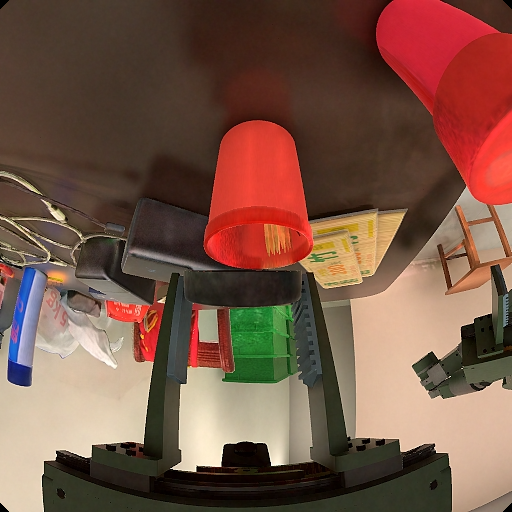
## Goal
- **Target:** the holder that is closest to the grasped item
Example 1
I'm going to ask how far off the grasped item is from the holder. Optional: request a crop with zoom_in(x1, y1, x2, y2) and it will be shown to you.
zoom_in(70, 120, 340, 390)
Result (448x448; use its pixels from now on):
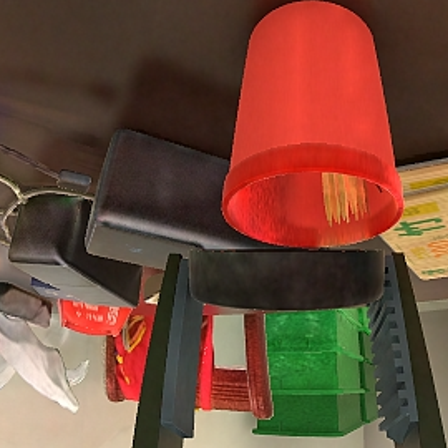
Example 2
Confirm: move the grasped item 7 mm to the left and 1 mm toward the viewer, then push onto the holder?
No. That move goes the wrong way. Tilt the grasped item's tail end 21 deg toward the viewer, pivoting on its leading end. Shift the grasped item 7 mm to the right and 1 mm toward the viewer. Then push it straight on.
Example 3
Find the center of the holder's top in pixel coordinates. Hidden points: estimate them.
(313, 216)
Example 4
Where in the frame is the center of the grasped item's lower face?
(286, 250)
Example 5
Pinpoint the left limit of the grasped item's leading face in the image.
(191, 249)
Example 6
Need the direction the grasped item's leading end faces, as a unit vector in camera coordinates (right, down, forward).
[0.00, -1.00, 0.05]
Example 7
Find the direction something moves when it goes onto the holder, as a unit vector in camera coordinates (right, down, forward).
[0.00, -0.92, 0.40]
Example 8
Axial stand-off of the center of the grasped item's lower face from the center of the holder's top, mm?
10 mm
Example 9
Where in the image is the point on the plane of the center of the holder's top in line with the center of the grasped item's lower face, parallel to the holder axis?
(287, 217)
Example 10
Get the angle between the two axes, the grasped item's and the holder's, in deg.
21 deg
